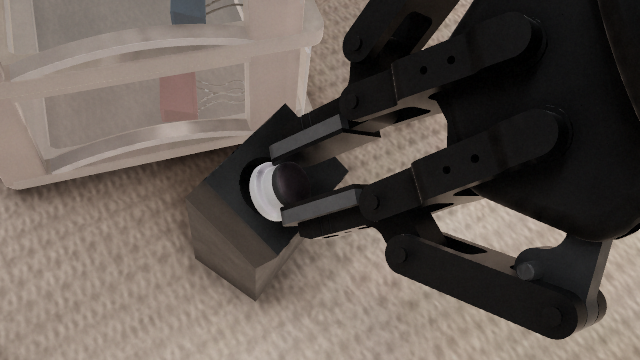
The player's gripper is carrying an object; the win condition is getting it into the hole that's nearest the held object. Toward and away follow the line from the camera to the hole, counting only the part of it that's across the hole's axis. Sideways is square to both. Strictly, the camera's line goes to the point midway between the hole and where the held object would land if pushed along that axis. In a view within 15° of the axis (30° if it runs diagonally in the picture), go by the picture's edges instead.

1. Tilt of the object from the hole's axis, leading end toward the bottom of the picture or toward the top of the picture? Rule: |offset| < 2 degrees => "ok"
up
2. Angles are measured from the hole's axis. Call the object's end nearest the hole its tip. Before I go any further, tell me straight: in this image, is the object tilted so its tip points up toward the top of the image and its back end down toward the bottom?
Yes
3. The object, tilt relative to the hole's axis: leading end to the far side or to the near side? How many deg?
near side, 12 degrees
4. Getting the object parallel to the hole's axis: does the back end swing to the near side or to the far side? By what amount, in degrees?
near side, 12 degrees
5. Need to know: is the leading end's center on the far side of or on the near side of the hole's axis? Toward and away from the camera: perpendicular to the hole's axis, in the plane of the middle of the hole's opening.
near side
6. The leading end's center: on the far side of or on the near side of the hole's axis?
near side
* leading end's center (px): (270, 192)
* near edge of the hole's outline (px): (246, 204)
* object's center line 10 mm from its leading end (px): (288, 186)
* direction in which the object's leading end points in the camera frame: [-0.73, 0.27, 0.63]
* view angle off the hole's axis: 33 degrees
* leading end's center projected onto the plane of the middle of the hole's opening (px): (265, 196)
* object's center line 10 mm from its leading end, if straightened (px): (282, 184)
